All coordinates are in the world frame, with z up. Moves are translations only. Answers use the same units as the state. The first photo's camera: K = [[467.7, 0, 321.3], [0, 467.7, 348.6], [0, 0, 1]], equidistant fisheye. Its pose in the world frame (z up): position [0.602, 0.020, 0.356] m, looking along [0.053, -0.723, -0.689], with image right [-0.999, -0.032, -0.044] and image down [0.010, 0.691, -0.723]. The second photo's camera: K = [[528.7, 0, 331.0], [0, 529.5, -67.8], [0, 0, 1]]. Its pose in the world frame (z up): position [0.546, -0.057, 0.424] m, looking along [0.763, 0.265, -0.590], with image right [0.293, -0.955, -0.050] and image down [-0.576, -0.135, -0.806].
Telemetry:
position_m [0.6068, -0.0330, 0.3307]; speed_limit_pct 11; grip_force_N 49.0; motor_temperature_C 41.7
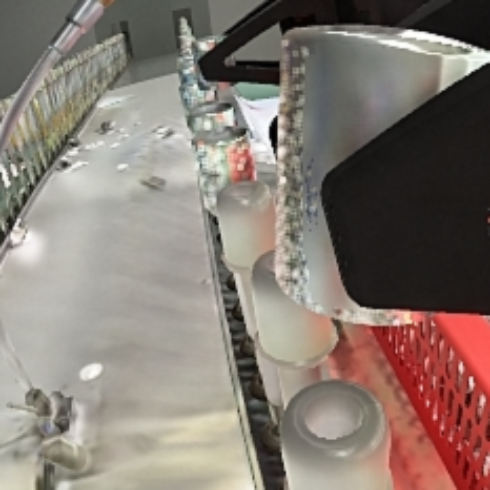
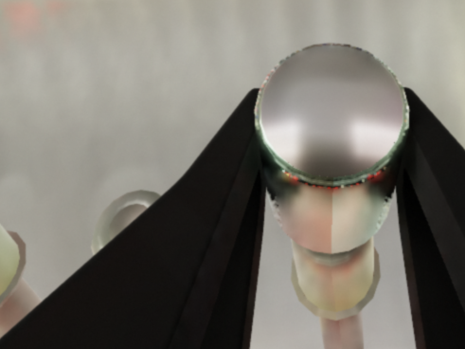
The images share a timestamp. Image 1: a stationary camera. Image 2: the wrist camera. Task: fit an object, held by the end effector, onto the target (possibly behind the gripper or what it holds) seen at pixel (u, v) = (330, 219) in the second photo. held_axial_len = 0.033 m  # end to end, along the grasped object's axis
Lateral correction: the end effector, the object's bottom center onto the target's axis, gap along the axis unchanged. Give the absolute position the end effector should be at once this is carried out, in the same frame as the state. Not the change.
[0.6119, -0.0299, 0.3307]
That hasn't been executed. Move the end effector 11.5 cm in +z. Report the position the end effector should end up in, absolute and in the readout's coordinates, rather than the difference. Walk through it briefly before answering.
Now at [0.6068, -0.0330, 0.3307]
Move by [0.0000, 0.0000, 0.1150]
x: 0.6068 + 0.0000 = 0.6068
y: -0.0330 + 0.0000 = -0.0330
z: 0.3307 + 0.1150 = 0.4457
Final answer: [0.6068, -0.0330, 0.4457]
